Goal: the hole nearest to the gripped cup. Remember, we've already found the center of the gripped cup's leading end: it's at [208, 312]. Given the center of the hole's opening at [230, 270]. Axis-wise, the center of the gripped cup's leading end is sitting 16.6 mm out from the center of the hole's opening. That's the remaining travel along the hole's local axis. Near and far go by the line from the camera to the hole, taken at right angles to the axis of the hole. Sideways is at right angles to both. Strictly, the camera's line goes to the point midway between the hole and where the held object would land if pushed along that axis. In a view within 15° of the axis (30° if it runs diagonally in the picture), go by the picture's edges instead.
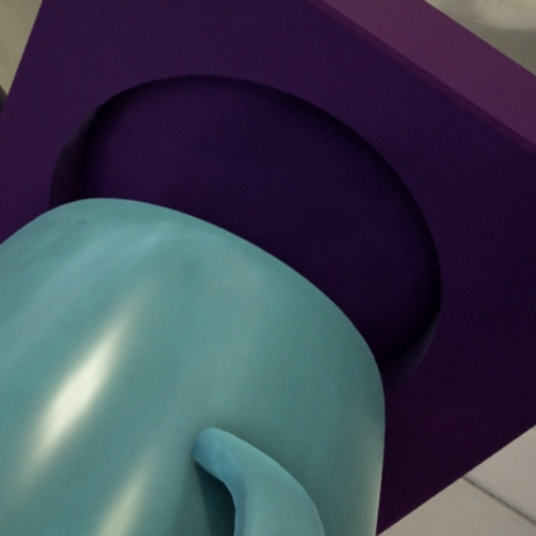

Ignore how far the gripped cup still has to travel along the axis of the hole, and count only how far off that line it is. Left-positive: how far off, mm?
-0.7 mm

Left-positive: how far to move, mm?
0.7 mm

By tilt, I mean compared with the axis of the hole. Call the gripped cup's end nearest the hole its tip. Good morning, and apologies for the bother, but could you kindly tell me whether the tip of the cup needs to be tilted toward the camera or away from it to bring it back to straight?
Away

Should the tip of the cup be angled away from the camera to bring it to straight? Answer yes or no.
yes

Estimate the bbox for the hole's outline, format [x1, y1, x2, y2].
[50, 76, 440, 423]

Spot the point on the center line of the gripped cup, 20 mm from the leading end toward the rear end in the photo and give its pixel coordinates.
[156, 410]

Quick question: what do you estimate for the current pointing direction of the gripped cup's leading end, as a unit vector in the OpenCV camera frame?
[0.45, -0.79, 0.41]

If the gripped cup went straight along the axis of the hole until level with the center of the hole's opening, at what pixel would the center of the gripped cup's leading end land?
[240, 260]

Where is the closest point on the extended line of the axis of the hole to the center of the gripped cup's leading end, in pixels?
[198, 322]

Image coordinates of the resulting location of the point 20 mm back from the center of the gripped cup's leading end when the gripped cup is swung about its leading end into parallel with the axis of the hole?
[163, 387]
